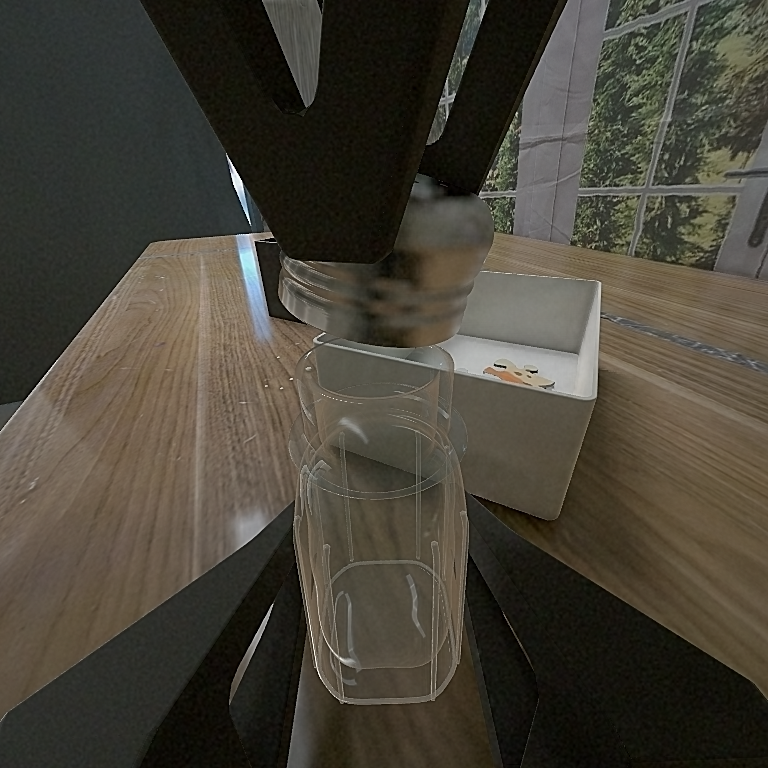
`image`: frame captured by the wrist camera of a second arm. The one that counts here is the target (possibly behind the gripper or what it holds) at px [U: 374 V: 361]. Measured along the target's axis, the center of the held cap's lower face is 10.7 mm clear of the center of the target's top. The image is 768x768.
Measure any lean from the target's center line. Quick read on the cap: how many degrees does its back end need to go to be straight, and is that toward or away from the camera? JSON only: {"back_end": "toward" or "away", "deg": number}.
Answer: {"back_end": "away", "deg": 5}
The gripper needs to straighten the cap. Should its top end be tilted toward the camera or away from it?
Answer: away
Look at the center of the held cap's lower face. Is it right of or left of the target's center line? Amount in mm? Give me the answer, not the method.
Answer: 0 mm
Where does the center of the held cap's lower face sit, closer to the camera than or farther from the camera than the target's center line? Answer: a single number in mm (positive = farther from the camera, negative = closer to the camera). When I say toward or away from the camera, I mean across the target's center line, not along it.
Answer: 4
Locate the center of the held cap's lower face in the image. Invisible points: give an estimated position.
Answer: (372, 301)
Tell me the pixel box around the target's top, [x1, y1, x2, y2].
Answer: [295, 331, 454, 406]
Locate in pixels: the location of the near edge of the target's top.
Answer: (376, 406)
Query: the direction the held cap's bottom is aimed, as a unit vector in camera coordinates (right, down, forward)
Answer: [-0.19, 0.80, 0.57]
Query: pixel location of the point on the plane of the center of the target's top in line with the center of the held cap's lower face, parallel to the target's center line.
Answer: (374, 353)
